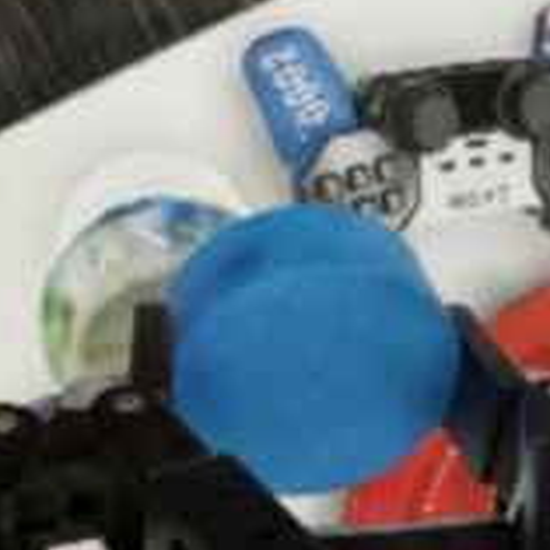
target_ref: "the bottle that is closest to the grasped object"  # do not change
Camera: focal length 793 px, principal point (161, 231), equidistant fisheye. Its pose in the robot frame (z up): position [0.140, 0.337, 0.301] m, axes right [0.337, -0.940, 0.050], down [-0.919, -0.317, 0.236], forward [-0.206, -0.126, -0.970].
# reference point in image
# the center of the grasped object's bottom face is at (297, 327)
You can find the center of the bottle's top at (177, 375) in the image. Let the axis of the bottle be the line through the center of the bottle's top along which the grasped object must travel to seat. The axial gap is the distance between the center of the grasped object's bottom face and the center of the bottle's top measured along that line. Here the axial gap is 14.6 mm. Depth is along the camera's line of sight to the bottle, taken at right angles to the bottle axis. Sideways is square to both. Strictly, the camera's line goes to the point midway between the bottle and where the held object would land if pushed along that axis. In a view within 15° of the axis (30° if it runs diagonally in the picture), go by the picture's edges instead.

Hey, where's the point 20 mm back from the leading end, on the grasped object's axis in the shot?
(313, 388)

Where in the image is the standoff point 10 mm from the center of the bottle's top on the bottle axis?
(180, 393)

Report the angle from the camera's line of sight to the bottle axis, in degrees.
24 degrees

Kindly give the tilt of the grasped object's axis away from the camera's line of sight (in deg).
38 degrees

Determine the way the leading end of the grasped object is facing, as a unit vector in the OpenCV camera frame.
[-0.02, -0.49, 0.87]

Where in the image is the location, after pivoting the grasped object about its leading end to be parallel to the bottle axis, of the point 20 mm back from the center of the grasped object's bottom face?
(319, 363)

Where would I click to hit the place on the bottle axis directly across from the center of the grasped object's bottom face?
(182, 402)

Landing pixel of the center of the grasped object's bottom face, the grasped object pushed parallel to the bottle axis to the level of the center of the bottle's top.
(284, 305)

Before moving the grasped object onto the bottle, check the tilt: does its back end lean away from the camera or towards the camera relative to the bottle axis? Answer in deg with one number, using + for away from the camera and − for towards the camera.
15

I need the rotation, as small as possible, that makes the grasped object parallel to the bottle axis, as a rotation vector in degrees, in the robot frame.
[-4, 16, 0]

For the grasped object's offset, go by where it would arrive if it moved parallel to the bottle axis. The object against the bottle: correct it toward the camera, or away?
away

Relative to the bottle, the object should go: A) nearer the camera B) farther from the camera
B

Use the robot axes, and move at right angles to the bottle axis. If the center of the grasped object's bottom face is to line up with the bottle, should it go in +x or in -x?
-x

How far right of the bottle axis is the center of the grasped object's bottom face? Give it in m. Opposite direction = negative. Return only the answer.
0.0289

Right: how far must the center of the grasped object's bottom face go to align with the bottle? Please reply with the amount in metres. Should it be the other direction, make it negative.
-0.0289

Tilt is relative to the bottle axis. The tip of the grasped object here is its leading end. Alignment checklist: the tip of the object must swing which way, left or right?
left

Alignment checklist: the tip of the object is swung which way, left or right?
right

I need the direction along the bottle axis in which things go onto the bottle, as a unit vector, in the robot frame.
[0.00, 0.00, -1.00]
